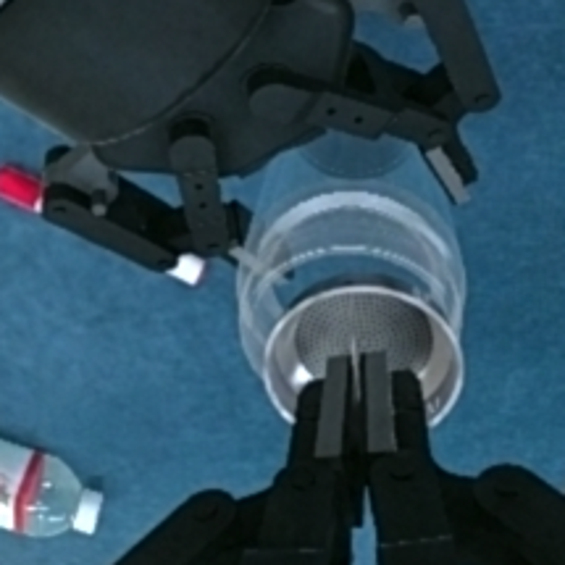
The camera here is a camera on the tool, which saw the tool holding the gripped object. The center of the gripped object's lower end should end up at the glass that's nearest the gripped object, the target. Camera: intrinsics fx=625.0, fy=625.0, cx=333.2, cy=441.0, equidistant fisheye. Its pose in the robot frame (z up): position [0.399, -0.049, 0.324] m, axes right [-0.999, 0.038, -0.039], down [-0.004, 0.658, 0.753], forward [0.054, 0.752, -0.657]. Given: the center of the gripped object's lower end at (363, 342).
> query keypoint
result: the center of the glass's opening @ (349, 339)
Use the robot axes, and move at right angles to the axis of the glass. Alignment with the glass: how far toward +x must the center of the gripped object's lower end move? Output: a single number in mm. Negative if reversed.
3.9
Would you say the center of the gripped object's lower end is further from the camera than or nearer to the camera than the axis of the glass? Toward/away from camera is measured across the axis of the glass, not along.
nearer
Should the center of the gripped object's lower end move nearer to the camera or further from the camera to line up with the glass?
further
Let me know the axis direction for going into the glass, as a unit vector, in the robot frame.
[0.00, 0.00, -1.00]
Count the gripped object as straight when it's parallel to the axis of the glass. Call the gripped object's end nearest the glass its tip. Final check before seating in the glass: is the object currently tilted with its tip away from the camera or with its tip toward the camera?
It is tilted with its tip 6° away from the camera.
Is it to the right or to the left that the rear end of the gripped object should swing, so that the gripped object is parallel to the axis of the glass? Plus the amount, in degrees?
right, 1°
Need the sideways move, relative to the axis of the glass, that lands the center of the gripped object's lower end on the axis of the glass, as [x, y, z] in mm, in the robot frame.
[3.9, 2.2, 0.0]
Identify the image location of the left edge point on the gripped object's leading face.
(286, 341)
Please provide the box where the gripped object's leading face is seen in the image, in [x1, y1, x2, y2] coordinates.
[286, 274, 441, 402]
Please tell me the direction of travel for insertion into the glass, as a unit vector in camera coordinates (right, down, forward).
[0.04, -0.75, 0.66]
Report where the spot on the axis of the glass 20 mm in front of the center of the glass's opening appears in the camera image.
(348, 389)
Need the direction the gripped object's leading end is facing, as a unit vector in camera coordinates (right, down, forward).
[0.05, -0.68, 0.73]
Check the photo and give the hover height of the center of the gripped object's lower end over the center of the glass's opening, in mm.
4.1 mm
